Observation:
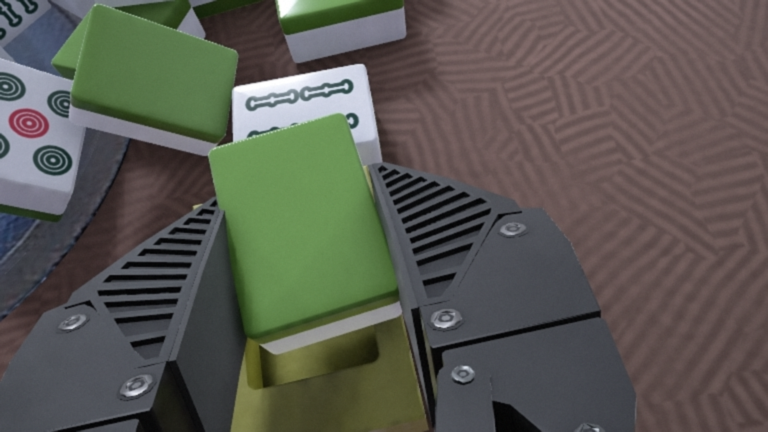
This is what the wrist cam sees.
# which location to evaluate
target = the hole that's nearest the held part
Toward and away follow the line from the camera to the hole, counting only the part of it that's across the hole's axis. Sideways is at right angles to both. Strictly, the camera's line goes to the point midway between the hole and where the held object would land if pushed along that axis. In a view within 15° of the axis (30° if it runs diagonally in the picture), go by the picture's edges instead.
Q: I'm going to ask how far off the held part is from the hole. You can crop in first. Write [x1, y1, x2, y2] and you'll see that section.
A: [120, 2, 550, 432]
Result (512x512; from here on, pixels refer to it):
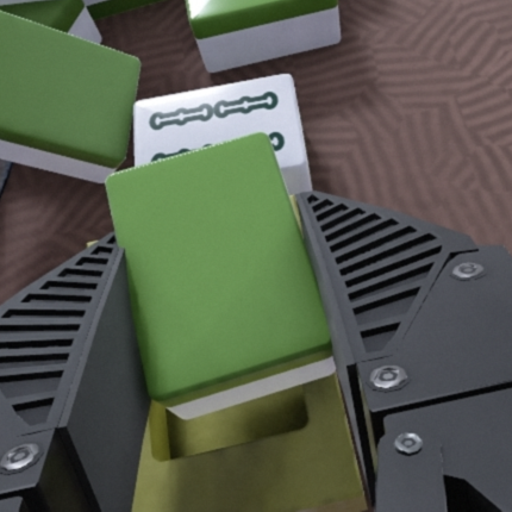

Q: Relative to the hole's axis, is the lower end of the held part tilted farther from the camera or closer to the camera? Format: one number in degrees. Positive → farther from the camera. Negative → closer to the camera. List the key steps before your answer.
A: Lower end at (232, 295)
20 mm back along its center line: (217, 262)
If it were straight, that would be at (211, 256)
The difference has a component of 8.3 px closer to the camera
At about 4.26 px/mm, that's 8.3 / 4.26 = 1.9 mm
Its top leans asin(1.9 / 20) = 5° that way, so its lower end points farther from the camera
Final answer: 5

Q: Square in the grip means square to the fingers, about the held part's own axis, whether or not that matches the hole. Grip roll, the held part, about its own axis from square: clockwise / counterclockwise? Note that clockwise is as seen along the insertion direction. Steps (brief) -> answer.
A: Across its lower end, its midline runs from (157, 318) to (306, 273)
Square in the fingers, that would run from (156, 311) to (308, 279)
So it's rolled about 5° counterclockwise
Final answer: counterclockwise

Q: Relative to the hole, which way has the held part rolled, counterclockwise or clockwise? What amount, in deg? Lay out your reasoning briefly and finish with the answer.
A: Across its lower end, its midline runs from (157, 318) to (306, 273)
Matched to the hole, that would run from (156, 311) to (308, 279)
So it's rolled about 5° counterclockwise
Final answer: 5° counterclockwise

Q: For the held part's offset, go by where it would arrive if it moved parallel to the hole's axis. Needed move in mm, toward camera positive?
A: 2.3 mm

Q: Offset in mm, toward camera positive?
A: -2.3 mm
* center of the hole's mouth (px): (216, 342)
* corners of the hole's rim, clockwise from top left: (135, 269), (271, 237), (310, 427), (152, 464)
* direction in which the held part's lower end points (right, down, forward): [0.04, 0.39, 0.92]
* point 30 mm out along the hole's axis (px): (182, 292)
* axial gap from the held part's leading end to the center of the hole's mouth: 12.9 mm
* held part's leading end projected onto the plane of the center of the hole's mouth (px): (243, 316)
